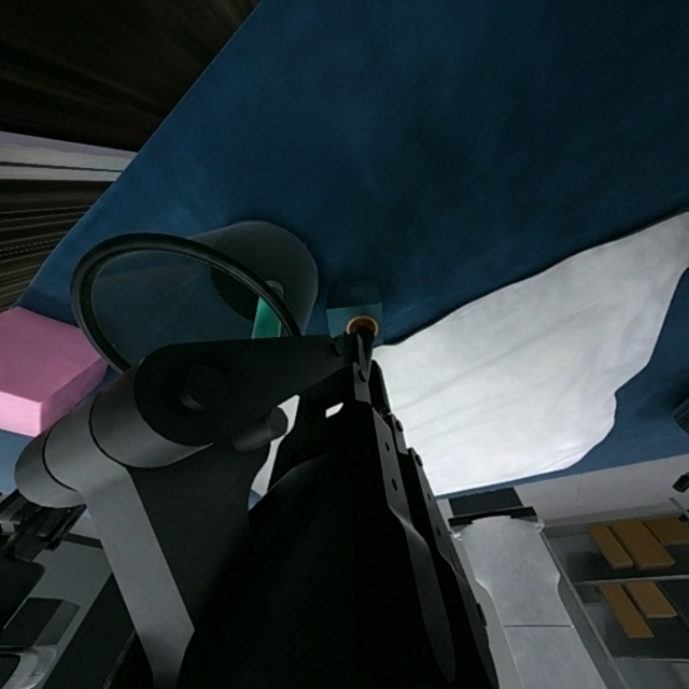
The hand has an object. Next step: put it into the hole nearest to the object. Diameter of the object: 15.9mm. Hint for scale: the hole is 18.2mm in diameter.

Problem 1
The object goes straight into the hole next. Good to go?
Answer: No. Swing the object's back end 10.0 degrees to the right, pivoting on its leading end. Then guide it straight in.
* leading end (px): [363, 336]
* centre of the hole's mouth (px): [362, 329]
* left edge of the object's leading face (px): [351, 336]
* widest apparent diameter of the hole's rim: 27 px
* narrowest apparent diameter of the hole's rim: 22 px
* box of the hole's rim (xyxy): [348, 318, 375, 340]
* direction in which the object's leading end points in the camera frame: [0.19, -0.58, 0.79]
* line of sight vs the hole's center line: 32.9 degrees
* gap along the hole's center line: 7.6 mm
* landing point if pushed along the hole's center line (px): [362, 330]
